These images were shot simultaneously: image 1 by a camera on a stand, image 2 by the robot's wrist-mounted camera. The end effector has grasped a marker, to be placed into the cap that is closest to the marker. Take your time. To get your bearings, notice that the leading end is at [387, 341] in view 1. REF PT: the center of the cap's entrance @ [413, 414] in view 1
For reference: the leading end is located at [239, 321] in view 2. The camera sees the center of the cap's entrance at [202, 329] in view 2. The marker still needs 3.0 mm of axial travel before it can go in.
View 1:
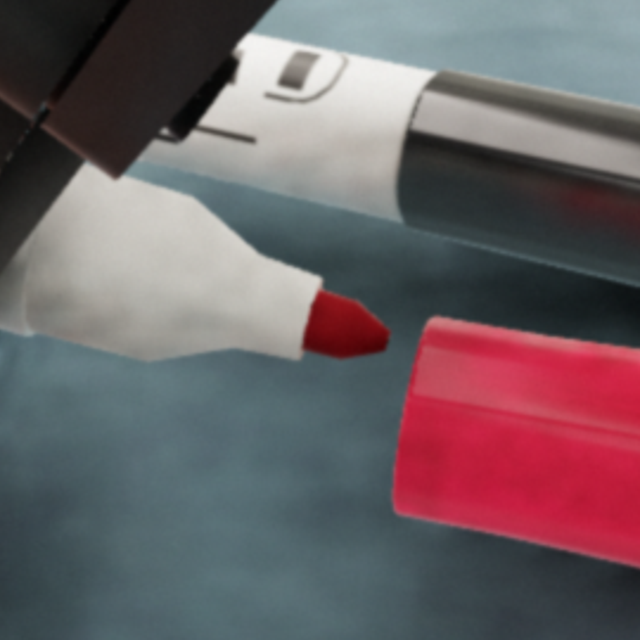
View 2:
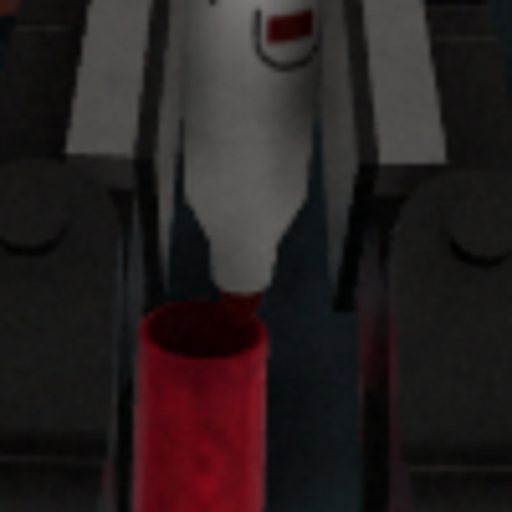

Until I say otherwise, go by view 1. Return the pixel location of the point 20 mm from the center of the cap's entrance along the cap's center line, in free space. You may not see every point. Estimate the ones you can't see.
[152, 365]
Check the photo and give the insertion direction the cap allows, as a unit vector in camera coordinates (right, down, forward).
[0.97, 0.19, -0.12]
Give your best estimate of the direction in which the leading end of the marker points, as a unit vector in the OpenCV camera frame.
[0.96, 0.28, -0.04]
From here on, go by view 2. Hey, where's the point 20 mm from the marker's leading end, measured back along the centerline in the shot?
[246, 165]
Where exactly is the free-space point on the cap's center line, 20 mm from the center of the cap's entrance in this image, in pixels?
[208, 170]
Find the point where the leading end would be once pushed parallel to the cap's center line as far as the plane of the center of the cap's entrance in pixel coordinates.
[238, 344]
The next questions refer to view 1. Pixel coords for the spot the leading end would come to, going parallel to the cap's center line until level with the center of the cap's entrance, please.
[427, 348]
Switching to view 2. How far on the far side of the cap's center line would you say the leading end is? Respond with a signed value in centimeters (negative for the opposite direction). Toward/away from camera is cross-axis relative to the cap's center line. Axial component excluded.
-0.3
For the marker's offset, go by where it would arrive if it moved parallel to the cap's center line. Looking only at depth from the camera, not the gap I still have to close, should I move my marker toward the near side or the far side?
Toward the far side.
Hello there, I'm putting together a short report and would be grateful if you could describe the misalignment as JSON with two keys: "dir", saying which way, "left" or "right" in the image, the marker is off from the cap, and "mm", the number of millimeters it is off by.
{"dir": "right", "mm": 4}
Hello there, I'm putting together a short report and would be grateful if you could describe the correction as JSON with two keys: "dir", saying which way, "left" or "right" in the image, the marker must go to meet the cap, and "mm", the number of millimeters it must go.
{"dir": "left", "mm": 4}
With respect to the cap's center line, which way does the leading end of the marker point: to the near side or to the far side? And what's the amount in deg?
7° to the far side
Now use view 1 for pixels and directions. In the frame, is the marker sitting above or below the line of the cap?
Above
